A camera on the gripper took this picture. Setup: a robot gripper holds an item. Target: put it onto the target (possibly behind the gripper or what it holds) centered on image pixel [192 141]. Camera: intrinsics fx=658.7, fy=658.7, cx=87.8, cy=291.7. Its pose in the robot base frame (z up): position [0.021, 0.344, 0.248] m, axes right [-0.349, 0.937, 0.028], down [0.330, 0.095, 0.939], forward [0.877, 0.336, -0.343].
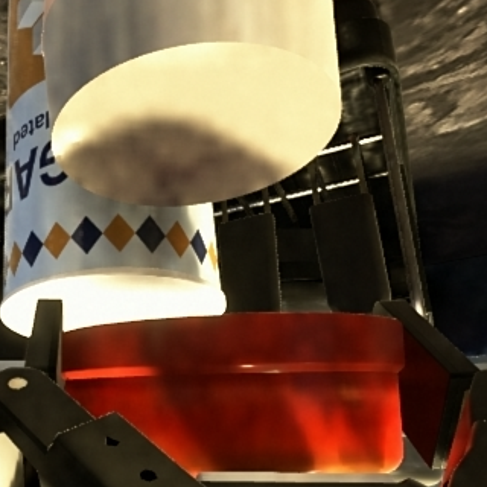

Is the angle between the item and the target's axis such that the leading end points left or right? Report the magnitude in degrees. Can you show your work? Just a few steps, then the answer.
Leading end at [221, 331]
30 mm back along its center line: [228, 464]
If it were straight, that would be at [235, 464]
The difference has a component of 6.9 px left
At about 4.61 px/mm, that's 6.9 / 4.61 = 1.5 mm
Its back end leans asin(1.5 / 30) = 3° that way, so its leading end points right
Answer: 3 deg right

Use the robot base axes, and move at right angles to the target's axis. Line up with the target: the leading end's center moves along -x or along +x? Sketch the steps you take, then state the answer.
Move right ≈ -2.3 mm, along [-0.54, 0.84, 0.00]
Move farther from the camera ≈ -22.7 mm, along [0.84, 0.54, 0.00]
x: -2.3 × -0.54 + -22.7 × 0.84 = -17.8 mm
Answer: -x

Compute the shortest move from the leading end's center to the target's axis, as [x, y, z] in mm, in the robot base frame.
[-18.0, -14.1, 0.0]

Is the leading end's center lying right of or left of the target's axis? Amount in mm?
2.3 mm right

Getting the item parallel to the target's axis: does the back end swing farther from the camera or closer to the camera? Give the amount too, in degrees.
10 deg closer

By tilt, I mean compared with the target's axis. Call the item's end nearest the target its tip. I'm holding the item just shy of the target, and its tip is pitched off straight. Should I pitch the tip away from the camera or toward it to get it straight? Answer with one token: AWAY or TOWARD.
AWAY

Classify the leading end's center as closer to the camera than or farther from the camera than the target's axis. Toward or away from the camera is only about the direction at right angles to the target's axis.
farther

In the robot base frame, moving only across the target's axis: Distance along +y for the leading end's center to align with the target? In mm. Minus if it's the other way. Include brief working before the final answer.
Move right ≈ -2.3 mm, along [-0.54, 0.84, 0.00]
Move farther from the camera ≈ -22.7 mm, along [0.84, 0.54, 0.00]
y: -2.3 × 0.84 + -22.7 × 0.54 = -14.2 mm
Answer: -14.2
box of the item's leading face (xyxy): [58, 309, 402, 345]
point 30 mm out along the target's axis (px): [204, 267]
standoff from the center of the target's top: 37.4 mm
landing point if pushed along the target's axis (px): [207, 189]
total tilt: 11 deg
